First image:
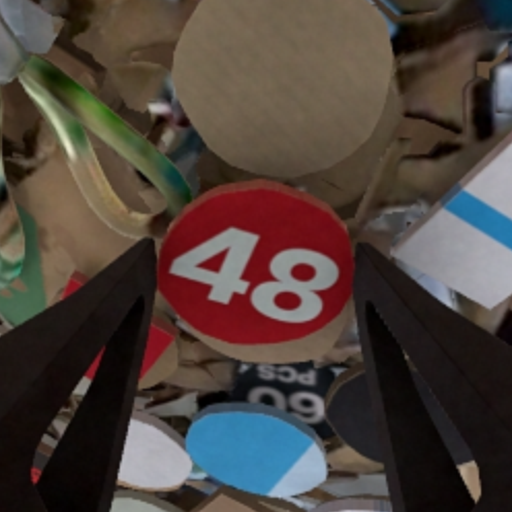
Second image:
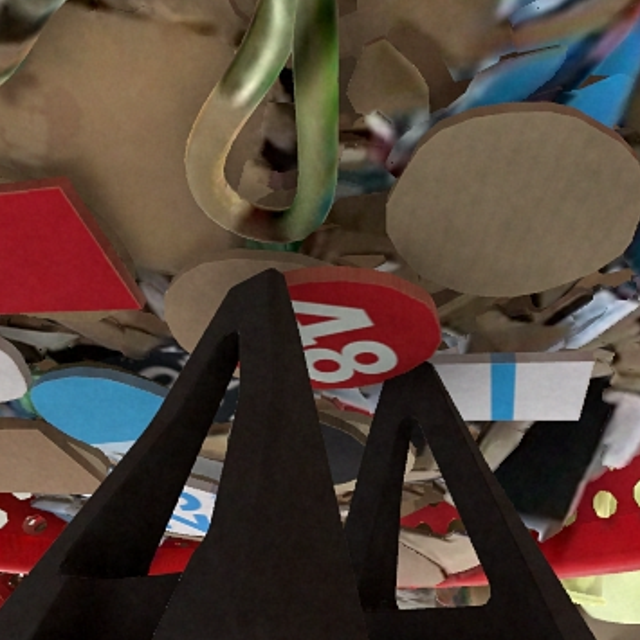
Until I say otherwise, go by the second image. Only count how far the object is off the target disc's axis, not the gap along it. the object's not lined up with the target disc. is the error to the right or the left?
to the right
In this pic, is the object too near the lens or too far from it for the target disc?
Too near
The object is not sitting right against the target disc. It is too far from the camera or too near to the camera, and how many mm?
Too near to the camera, by 16.9 mm.
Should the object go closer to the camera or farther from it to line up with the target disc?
Farther
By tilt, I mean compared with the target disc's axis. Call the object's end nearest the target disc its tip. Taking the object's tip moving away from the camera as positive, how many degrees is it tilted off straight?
-5°
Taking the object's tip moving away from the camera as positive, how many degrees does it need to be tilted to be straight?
5°
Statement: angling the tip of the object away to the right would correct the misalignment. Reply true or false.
true
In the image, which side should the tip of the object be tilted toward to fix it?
Right
